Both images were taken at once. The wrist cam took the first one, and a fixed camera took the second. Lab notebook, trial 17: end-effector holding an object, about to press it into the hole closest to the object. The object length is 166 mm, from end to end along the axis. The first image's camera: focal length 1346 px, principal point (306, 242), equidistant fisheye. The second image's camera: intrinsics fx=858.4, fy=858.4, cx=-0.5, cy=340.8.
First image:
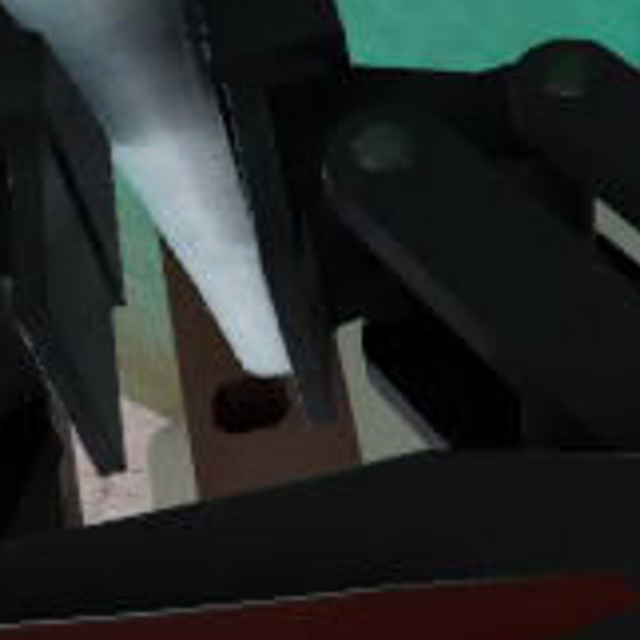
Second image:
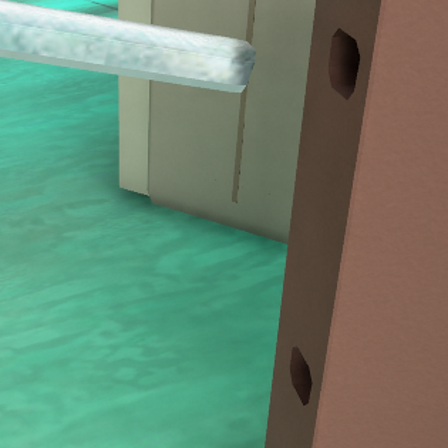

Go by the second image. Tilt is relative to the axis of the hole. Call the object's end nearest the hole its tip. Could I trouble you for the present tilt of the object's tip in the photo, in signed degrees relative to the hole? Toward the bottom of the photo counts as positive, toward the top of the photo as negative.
+14°

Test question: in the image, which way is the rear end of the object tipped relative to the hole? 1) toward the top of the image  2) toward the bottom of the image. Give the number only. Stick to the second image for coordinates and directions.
1

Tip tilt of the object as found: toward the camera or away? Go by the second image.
As found, the tip is tilted 5° away from the camera.

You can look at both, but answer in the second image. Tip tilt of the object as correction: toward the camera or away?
As correction, the tip should be tilted 5° toward the camera.

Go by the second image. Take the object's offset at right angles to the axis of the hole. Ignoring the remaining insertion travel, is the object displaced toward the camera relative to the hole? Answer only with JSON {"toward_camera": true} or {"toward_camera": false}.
{"toward_camera": false}

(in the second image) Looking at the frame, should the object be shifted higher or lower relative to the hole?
Lower
